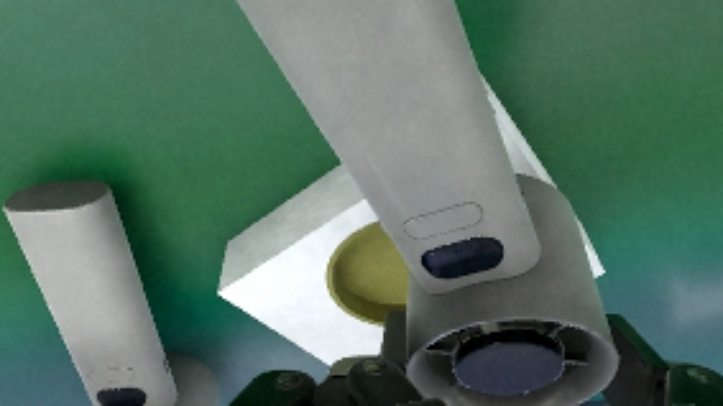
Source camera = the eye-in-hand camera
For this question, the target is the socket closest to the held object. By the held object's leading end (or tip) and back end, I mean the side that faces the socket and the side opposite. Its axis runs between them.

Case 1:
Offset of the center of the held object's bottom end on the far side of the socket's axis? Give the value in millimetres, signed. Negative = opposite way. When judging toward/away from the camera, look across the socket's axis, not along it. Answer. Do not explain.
-22.5

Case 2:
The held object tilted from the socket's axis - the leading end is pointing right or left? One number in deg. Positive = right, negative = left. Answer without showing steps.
7

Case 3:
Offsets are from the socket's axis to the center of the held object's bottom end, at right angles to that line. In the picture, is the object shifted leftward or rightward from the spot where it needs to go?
It's shifted rightward.

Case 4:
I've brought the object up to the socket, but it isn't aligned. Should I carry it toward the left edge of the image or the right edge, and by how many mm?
The left edge, 32.8 mm

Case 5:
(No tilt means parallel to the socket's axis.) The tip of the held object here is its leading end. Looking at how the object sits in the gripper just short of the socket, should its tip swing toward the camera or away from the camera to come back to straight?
Its tip should swing 4° away from the camera.

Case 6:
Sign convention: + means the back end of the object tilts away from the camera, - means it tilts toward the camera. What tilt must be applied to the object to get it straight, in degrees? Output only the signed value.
-4

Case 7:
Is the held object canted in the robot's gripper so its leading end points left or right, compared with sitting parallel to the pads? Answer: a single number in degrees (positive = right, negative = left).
-1
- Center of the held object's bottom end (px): (490, 232)
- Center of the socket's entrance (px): (407, 276)
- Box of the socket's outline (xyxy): [332, 220, 481, 323]
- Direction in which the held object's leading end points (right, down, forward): [0.02, -0.76, 0.65]
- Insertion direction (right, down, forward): [-0.08, -0.69, 0.72]
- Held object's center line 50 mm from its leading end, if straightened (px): (529, 354)
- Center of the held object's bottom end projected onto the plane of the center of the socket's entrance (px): (485, 215)
